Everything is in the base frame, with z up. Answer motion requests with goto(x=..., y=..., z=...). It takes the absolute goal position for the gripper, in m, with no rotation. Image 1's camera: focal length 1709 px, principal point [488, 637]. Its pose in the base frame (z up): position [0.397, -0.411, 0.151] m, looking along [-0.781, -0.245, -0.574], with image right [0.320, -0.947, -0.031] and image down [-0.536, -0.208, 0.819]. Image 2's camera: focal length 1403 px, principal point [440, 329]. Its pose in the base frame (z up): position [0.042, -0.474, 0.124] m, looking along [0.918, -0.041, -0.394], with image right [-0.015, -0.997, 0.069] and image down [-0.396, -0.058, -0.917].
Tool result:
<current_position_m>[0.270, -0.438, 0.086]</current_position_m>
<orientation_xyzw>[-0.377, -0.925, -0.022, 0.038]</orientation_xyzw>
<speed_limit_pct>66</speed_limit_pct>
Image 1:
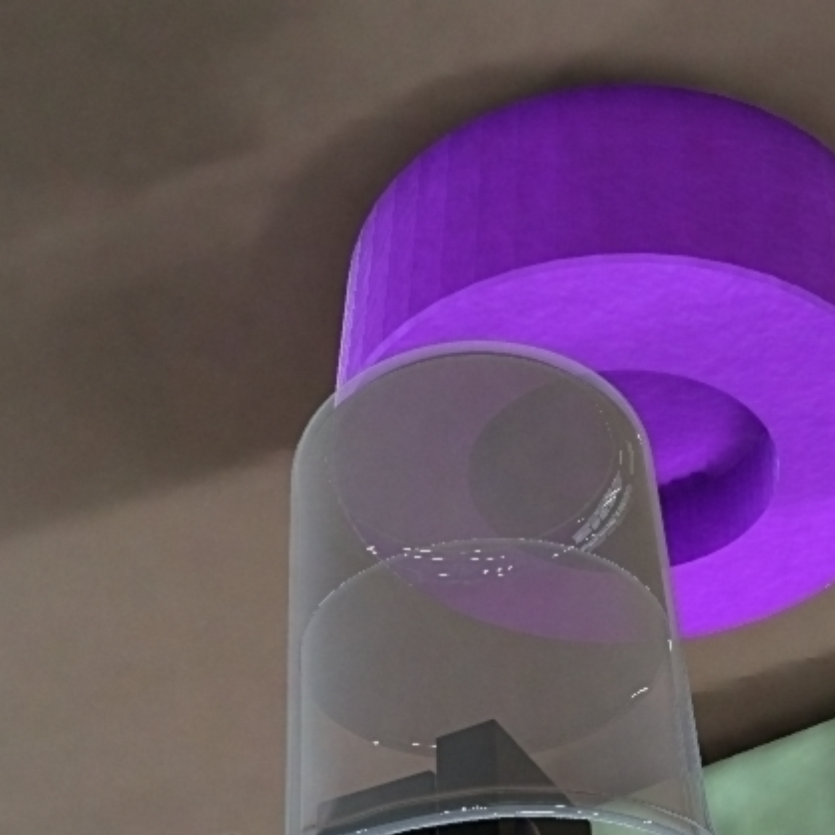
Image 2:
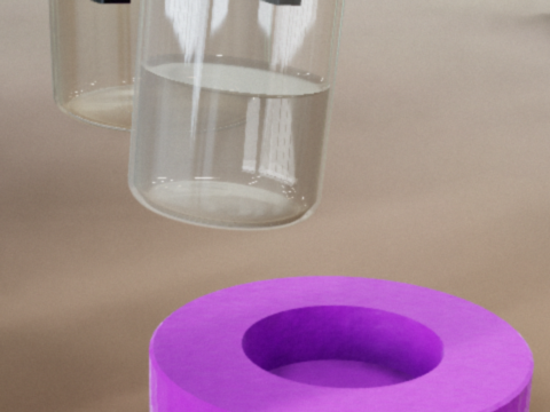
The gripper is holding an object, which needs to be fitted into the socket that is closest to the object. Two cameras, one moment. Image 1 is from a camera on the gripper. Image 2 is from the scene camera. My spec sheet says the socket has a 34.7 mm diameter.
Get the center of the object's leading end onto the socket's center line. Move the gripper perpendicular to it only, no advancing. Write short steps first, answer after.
Now at [0.270, -0.438, 0.086]
Move by [-0.017, -0.023, 0.000]
x: 0.270 - 0.017 = 0.253
y: -0.438 - 0.023 = -0.461
z: 0.086 + 0.000 = 0.086
Answer: goto(x=0.253, y=-0.461, z=0.086)
